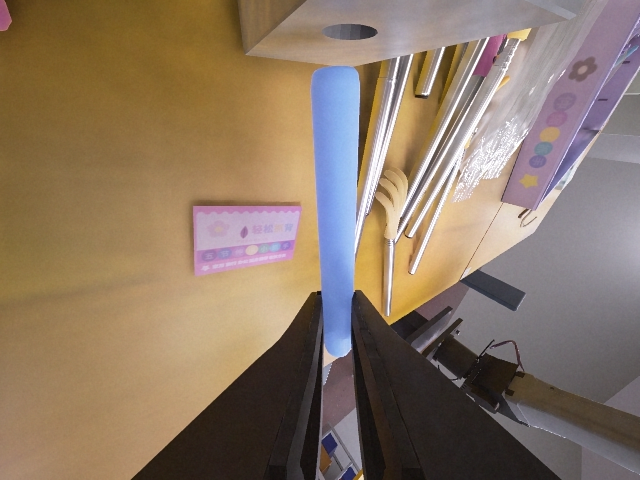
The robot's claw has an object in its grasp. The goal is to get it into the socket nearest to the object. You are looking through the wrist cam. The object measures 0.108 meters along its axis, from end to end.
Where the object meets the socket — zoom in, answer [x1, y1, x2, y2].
[200, 0, 500, 300]
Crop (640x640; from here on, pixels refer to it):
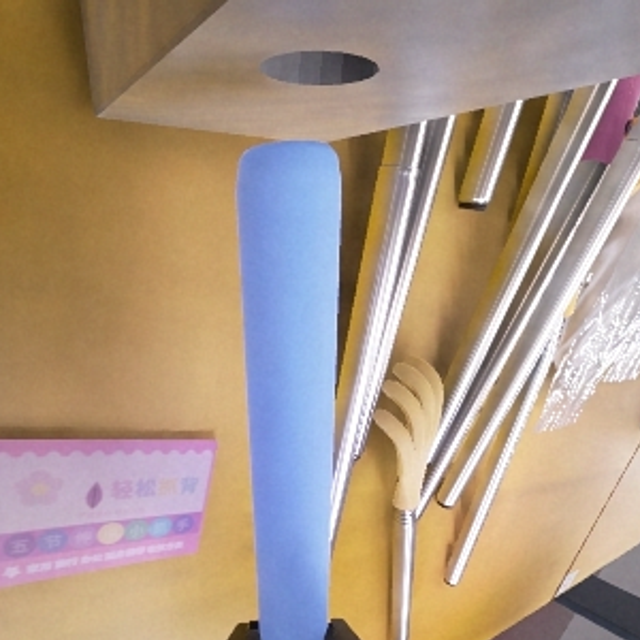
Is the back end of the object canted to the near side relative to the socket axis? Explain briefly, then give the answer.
If it were straight, the object would be seen about 84° from end-on
It's seen about 79° from end-on
Its back end leans 84 - 79 = 5° to the near side, so its leading end points to the far side
Answer: Yes
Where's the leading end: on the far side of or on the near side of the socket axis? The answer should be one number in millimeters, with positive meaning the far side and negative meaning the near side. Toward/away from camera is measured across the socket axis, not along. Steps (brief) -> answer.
Leading end at [287, 151], socket at [318, 69]
Gap along the axis ≈ 7.7 mm
Pushed straight in, it lands at [292, 61]
Its miss has a component of 7.8 px to the near side
Scale that way ≈ 2.69 px/mm
Offset = 7.8 / 2.69 = 2.9 mm
Answer: -2.9
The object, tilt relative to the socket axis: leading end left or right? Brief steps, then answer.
Leading end at [287, 151]
50 mm back along its center line: [291, 522]
If it were straight, that would be at [268, 510]
The difference has a component of 24.0 px right
At about 5.81 px/mm, that's 24.0 / 5.81 = 4.1 mm
Its back end leans asin(4.1 / 50) = 5° that way, so its leading end points left
Answer: Left
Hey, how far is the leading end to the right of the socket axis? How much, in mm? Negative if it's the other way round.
-3.0
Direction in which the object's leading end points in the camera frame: [-0.05, -0.89, -0.46]
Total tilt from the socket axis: 6 degrees
